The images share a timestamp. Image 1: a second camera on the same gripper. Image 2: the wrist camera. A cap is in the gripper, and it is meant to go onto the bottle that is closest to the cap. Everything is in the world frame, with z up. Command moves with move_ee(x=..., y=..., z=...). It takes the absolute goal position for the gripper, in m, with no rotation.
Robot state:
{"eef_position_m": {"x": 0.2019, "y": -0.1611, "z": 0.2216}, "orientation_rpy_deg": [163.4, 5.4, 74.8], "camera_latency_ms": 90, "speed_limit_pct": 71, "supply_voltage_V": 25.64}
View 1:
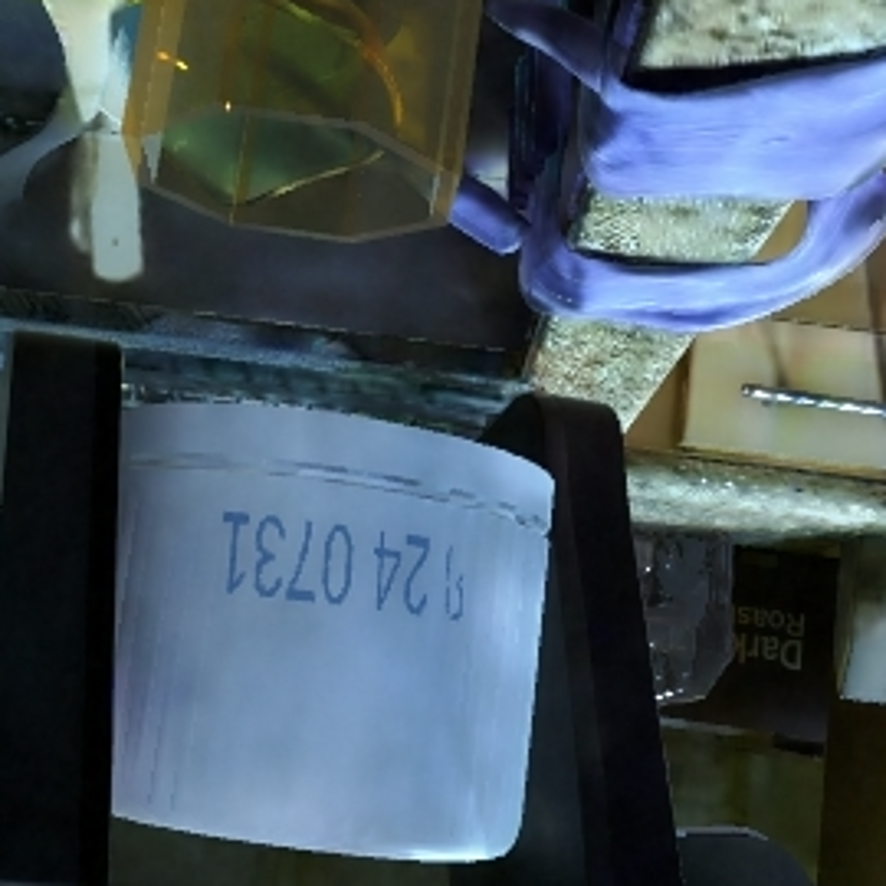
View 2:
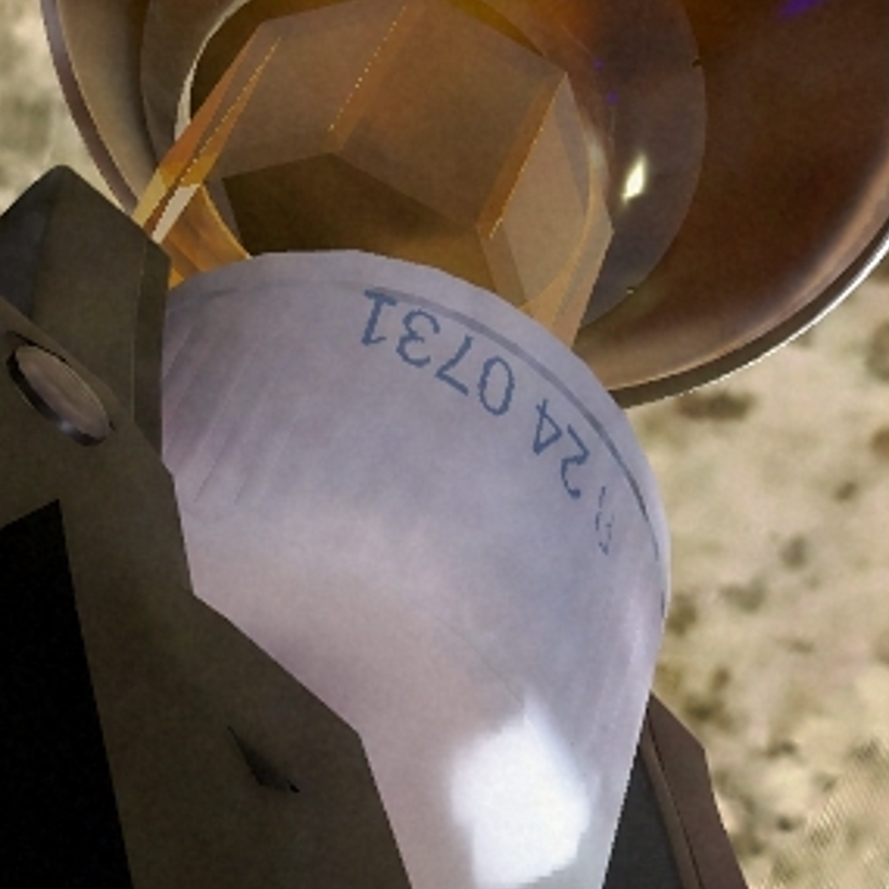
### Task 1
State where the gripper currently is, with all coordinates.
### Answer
{"x": 0.2019, "y": -0.1611, "z": 0.2216}
